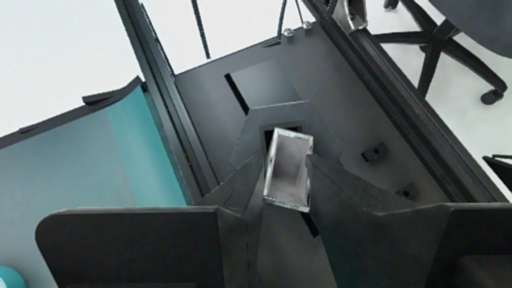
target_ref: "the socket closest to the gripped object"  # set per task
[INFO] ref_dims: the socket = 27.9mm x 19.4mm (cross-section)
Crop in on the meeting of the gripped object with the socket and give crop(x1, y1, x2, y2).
crop(220, 80, 340, 200)
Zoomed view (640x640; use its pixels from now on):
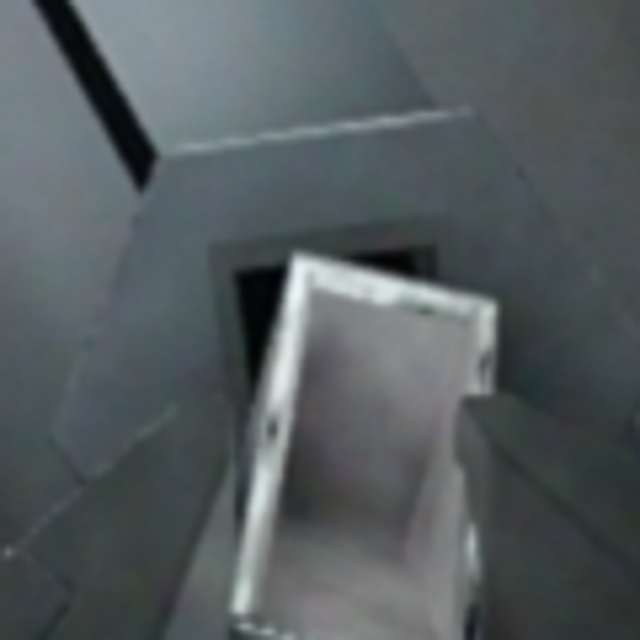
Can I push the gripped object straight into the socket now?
No. Twist the gripped object 22° counterclockwise, as seen from its back end. Then push it straight in.
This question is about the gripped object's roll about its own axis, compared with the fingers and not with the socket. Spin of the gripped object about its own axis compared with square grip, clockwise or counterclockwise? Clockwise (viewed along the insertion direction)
clockwise
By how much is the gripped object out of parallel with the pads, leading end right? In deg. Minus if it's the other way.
1
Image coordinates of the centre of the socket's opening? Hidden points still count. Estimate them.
[350, 400]
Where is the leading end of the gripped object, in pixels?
[354, 414]
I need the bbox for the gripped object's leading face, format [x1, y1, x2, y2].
[222, 248, 491, 574]
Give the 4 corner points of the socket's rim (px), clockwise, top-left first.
[231, 270], [435, 244], [466, 527], [268, 551]
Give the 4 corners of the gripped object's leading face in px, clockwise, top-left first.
[294, 248], [491, 297], [413, 574], [222, 527]
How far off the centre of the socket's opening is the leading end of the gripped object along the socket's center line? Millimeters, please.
Can't tell exactly when looking along the axis: roughly 3 to 17 mm. A look from the side would help.
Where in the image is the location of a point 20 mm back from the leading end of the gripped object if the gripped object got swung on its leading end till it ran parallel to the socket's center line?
[376, 470]
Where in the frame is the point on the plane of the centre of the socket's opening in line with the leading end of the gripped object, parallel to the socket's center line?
[350, 403]
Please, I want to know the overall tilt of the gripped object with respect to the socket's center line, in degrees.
1
